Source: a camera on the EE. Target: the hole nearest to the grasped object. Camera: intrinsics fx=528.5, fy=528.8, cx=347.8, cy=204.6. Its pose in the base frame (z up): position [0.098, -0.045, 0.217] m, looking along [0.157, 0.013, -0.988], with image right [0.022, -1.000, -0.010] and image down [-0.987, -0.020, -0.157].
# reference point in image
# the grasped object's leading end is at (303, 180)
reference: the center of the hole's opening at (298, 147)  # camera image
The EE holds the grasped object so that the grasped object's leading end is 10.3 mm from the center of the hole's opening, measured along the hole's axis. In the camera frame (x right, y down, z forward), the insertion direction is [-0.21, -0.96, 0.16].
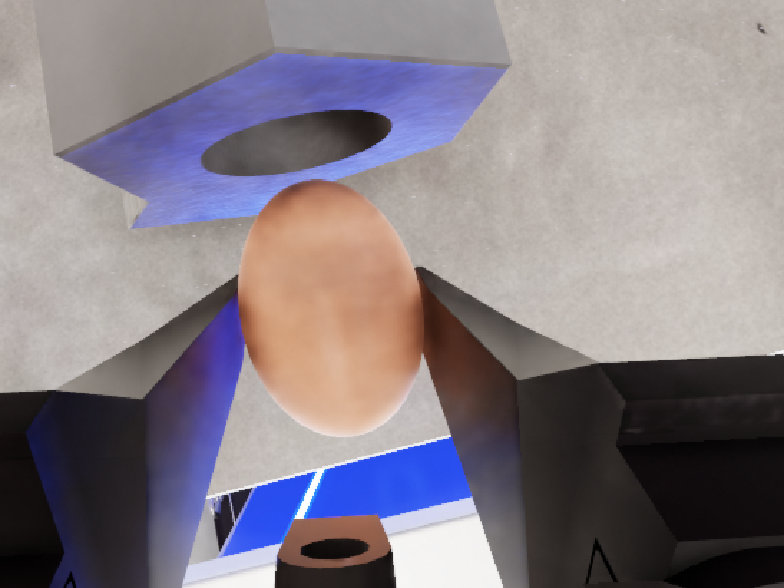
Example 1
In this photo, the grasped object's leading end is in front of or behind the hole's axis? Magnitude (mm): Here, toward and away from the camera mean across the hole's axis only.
in front, 7.3 mm
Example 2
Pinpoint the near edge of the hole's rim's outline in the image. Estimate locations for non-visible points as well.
(291, 115)
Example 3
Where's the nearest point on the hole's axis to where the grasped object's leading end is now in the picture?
(306, 186)
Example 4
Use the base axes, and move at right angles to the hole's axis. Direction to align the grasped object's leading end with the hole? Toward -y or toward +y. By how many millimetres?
0.0 mm
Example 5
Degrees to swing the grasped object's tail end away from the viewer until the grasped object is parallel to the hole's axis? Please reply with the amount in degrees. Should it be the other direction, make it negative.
-11
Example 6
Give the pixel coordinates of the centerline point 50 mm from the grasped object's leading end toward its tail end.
(348, 383)
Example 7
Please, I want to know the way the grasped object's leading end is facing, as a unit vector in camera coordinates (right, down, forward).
[-0.21, -0.98, -0.03]
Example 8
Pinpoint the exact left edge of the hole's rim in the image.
(202, 167)
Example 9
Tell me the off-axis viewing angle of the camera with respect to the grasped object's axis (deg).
88°
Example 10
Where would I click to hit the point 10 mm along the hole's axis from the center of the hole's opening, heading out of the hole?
(306, 185)
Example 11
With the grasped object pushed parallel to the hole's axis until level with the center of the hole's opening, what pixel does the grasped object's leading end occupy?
(295, 139)
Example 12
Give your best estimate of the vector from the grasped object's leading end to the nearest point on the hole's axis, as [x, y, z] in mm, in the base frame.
[0.0, 0.0, -7.3]
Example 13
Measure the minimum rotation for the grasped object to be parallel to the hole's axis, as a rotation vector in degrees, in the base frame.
[-2, 10, 0]
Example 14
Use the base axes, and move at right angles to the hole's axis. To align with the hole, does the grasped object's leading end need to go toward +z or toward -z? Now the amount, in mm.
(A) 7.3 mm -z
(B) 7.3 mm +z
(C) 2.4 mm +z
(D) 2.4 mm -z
A
